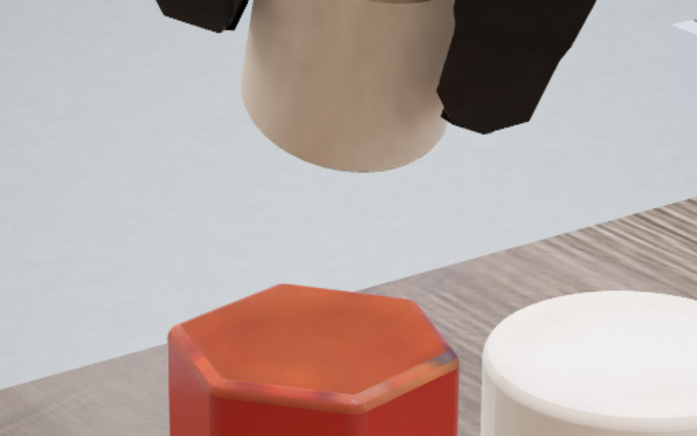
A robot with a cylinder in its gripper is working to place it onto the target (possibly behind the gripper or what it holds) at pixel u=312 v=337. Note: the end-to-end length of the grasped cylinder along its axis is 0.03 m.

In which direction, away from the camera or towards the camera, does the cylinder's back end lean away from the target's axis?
Towards

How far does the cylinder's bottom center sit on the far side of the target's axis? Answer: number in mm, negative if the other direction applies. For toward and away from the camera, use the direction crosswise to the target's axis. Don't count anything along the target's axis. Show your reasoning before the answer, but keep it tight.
Bottom at (344, 100), target at (312, 337)
Gap along the axis ≈ 36.3 mm
Pushed straight on, it lands at (343, 341)
Its miss has a component of 3.9 px towards the camera
Scale that way ≈ 2.95 px/mm
Offset = 3.9 / 2.95 = 1.3 mm
=> -1.3

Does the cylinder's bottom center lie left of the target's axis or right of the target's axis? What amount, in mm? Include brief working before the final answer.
Bottom at (344, 100), target at (312, 337)
Gap along the axis ≈ 36.3 mm
Pushed straight on, it lands at (343, 341)
Its miss has a component of 30.8 px right
Scale that way ≈ 7.0 px/mm
Offset = 30.8 / 7.0 = 4.4 mm
=> Right, 4.4 mm

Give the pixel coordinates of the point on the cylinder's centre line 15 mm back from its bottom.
(362, 17)
